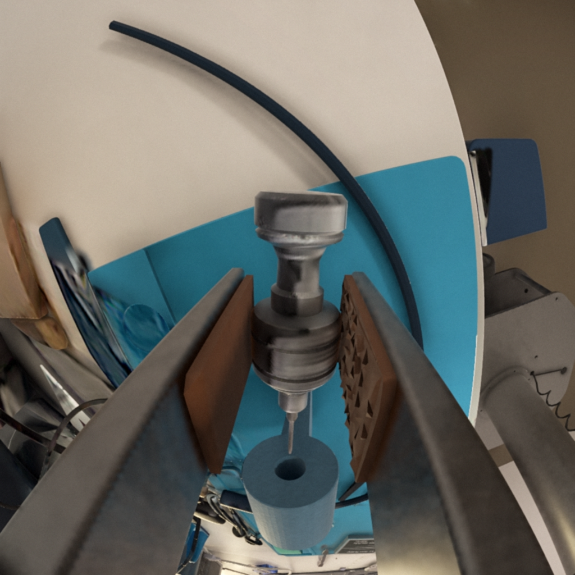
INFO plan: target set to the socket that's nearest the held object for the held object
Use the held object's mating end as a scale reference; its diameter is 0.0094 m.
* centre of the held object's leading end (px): [289, 453]
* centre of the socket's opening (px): [290, 467]
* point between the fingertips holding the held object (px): [296, 314]
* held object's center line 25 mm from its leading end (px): [292, 408]
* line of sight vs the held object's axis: 38°
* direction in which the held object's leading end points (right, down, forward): [-0.03, 0.94, 0.35]
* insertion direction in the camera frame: [0.05, 0.93, 0.35]
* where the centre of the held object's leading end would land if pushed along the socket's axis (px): [290, 460]
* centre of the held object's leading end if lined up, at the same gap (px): [289, 460]
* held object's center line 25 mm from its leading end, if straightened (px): [286, 408]

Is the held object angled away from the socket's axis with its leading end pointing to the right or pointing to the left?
left

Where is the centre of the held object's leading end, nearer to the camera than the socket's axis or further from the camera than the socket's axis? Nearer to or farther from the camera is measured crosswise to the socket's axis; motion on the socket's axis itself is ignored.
further

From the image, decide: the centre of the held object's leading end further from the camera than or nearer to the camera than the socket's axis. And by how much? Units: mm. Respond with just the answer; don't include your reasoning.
3 mm further
